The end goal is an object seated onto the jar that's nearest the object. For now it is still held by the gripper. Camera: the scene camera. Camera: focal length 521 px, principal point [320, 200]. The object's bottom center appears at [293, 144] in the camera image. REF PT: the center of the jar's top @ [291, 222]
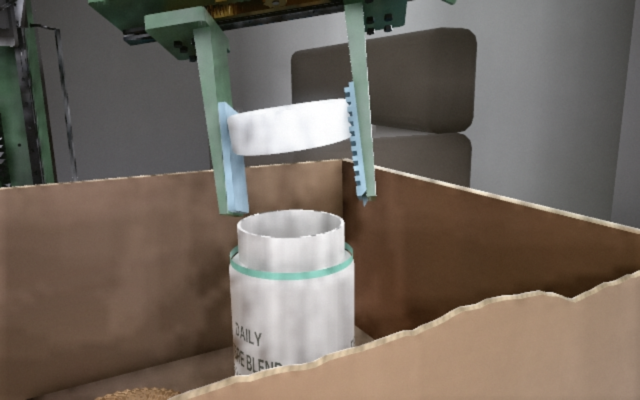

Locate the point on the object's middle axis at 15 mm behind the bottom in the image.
[287, 108]

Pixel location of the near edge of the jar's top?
[291, 238]

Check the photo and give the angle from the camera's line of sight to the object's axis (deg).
83.8°

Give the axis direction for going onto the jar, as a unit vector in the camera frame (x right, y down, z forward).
[0.01, 0.97, 0.22]

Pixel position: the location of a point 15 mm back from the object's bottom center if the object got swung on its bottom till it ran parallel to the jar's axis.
[292, 108]

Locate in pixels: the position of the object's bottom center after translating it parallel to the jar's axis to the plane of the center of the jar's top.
[294, 212]

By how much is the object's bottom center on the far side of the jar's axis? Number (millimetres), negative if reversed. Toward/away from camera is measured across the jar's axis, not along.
16.4

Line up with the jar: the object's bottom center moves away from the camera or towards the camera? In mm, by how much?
Towards, 16.4 mm

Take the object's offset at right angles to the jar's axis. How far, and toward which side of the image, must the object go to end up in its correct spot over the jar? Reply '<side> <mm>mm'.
left 1.8mm

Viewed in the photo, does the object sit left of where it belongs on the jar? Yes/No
No

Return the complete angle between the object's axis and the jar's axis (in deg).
7.5°
